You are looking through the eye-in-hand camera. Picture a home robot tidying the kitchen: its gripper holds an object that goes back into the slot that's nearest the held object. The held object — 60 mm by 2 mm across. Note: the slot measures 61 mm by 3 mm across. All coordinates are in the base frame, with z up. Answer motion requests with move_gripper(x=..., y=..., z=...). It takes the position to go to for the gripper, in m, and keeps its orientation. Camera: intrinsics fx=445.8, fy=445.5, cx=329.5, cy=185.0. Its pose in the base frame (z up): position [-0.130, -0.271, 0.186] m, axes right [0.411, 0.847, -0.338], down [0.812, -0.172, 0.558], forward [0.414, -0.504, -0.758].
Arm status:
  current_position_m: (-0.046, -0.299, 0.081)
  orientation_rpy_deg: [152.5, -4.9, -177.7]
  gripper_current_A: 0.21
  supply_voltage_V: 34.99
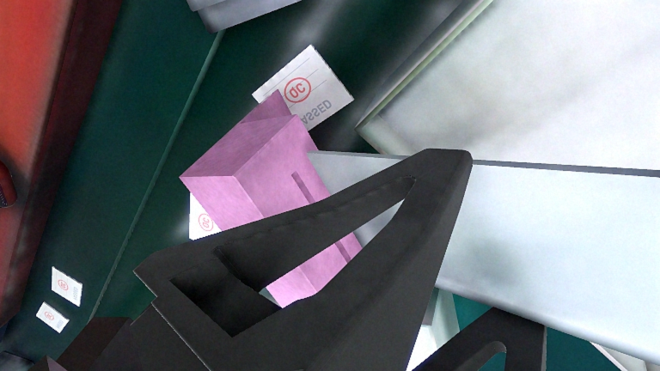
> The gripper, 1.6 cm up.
move_gripper(x=-0.046, y=-0.299, z=0.097)
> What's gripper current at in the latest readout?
0.21 A
